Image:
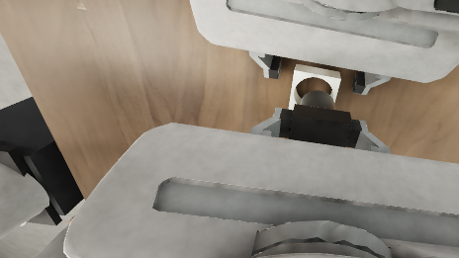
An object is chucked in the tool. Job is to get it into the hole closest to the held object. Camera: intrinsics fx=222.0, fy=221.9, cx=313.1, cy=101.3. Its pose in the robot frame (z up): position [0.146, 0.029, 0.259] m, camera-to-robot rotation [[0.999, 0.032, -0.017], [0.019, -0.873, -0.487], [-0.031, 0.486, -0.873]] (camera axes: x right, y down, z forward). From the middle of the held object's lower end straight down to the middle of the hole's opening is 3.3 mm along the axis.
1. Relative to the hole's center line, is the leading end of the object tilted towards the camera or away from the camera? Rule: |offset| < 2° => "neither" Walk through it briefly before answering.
Leading end at (317, 105)
50 mm back along its center line: (316, 135)
If it were straight, that would be at (316, 134)
The difference has a component of 0.9 px away from the camera
At about 0.94 px/mm, that's 0.9 / 0.94 = 1.0 mm
Its back end leans asin(1.0 / 50) = 1° that way, so its leading end points towards the camera
Answer: neither
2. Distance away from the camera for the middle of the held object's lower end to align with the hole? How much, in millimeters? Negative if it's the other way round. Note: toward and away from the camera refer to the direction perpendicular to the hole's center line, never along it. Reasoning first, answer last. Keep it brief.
Leading end at (317, 105), hole at (313, 95)
Gap along the axis ≈ 3.3 mm
Pushed straight in, it lands at (317, 103)
Its miss has a component of 8.0 px away from the camera
Scale that way ≈ 0.83 px/mm
Offset = 8.0 / 0.83 = 9.6 mm
Answer: -9.6
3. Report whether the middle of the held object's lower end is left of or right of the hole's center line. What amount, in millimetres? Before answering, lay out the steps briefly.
Leading end at (317, 105), hole at (313, 95)
Gap along the axis ≈ 3.3 mm
Pushed straight in, it lands at (317, 103)
Its miss has a component of 4.3 px right
Scale that way ≈ 0.95 px/mm
Offset = 4.3 / 0.95 = 4.5 mm
Answer: 4.5 mm right
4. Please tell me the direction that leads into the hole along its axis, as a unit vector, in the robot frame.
[0.00, 0.00, -1.00]
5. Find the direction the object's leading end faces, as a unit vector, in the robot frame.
[0.00, 0.02, -1.00]
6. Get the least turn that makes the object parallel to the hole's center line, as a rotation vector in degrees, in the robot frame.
[-1, 0, 0]
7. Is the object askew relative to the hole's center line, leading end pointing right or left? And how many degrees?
0°
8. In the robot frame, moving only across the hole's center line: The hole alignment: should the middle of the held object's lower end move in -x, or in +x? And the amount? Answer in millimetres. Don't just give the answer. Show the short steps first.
Move right ≈ -4.6 mm, along [1.00, -0.02, 0.00]
Move away from the camera ≈ -9.5 mm, along [-0.02, -1.00, 0.00]
x: -4.6 × 1.0 + -9.5 × -0.02 = -4.4 mm
Answer: 4.4 mm -x
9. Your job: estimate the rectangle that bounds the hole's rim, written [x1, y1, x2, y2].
[294, 77, 333, 112]
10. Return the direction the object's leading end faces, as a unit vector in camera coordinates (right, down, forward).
[0.03, -0.50, 0.86]
